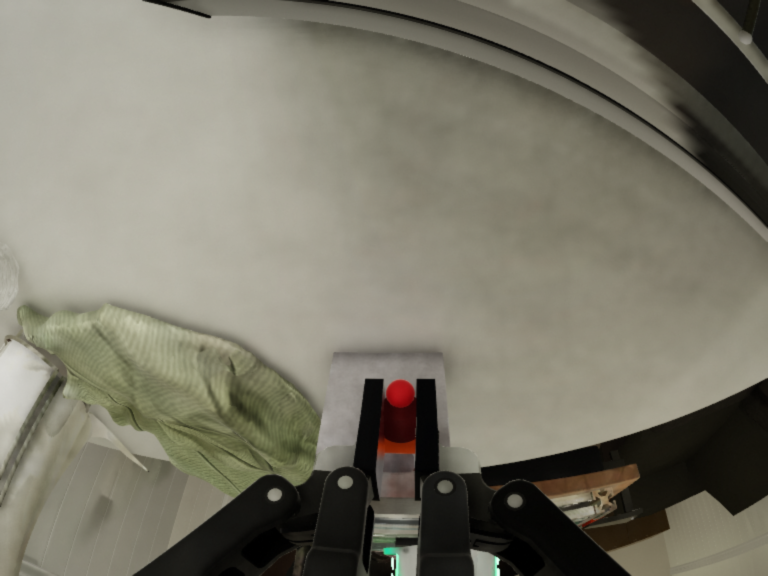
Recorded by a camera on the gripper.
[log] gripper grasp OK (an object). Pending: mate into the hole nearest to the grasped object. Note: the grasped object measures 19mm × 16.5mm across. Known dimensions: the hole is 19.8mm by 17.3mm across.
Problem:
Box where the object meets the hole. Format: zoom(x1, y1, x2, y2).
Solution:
zoom(300, 350, 470, 520)
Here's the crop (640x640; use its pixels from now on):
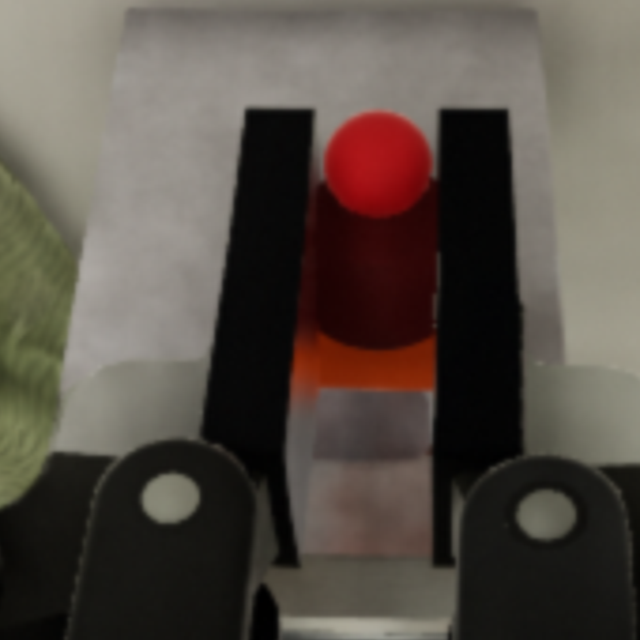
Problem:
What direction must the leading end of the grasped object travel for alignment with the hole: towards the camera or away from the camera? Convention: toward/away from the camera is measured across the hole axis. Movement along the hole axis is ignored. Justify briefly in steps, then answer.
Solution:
Leading end at (380, 340), hole at (349, 395)
Gap along the axis ≈ 21.1 mm
Pushed straight in, it lands at (381, 414)
Its miss has a component of 20.9 px towards the camera
Scale that way ≈ 7.57 px/mm
Offset = 20.9 / 7.57 = 2.8 mm
Answer: away
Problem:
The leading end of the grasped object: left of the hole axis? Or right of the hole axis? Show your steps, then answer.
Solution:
Leading end at (380, 340), hole at (349, 395)
Gap along the axis ≈ 21.1 mm
Pushed straight in, it lands at (381, 414)
Its miss has a component of 32.1 px right
Scale that way ≈ 8.54 px/mm
Offset = 32.1 / 8.54 = 3.8 mm
Answer: right
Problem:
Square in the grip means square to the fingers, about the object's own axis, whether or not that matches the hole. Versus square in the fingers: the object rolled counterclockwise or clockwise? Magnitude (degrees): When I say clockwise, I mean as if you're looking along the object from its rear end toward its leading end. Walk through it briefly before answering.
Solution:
Across its leading end, its midline runs from (293, 337) to (468, 341)
Square in the fingers, that would run from (293, 338) to (468, 340)
So it's rolled about 0°
Answer: 0 deg
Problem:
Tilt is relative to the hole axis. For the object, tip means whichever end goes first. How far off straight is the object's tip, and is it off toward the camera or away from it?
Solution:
13°, toward the camera
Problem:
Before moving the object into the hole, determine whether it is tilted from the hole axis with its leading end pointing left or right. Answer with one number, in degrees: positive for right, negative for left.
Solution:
0
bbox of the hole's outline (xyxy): [260, 330, 433, 462]
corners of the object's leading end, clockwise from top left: (300, 283), (468, 287), (468, 399), (286, 395)
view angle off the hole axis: 23 deg
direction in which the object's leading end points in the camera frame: [0.04, 0.90, 0.43]
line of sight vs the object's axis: 39 deg
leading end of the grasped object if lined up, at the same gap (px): (343, 318)
